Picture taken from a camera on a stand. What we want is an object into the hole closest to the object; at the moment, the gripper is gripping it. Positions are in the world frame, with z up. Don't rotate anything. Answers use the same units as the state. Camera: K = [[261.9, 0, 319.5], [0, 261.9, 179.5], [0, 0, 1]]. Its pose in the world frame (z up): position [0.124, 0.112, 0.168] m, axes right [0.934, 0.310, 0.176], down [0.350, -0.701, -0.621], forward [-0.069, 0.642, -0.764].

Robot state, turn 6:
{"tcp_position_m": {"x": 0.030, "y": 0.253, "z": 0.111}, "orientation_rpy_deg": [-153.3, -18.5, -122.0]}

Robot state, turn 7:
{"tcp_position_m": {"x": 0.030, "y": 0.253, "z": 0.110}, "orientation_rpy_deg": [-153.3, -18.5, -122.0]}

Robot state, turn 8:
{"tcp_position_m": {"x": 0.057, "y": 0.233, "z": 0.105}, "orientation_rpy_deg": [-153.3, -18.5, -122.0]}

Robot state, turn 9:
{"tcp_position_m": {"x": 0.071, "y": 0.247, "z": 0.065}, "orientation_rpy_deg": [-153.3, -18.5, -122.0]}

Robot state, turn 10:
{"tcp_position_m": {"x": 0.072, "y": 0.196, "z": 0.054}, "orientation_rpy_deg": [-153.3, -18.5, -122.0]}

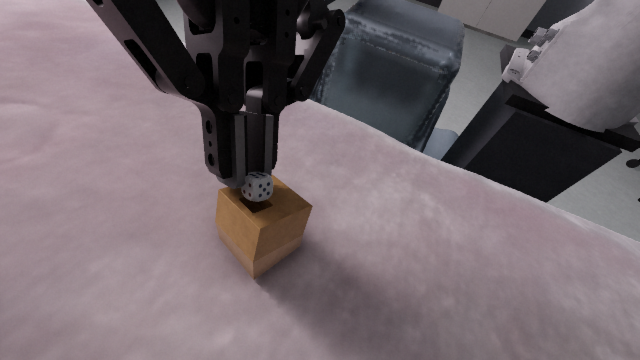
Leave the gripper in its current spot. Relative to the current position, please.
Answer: {"x": 0.000, "y": 0.000, "z": 0.000}
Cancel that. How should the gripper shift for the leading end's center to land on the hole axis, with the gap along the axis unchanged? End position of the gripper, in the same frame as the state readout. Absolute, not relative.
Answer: {"x": 0.072, "y": 0.196, "z": 0.054}
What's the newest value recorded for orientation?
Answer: [-153.3, -18.5, -122.0]
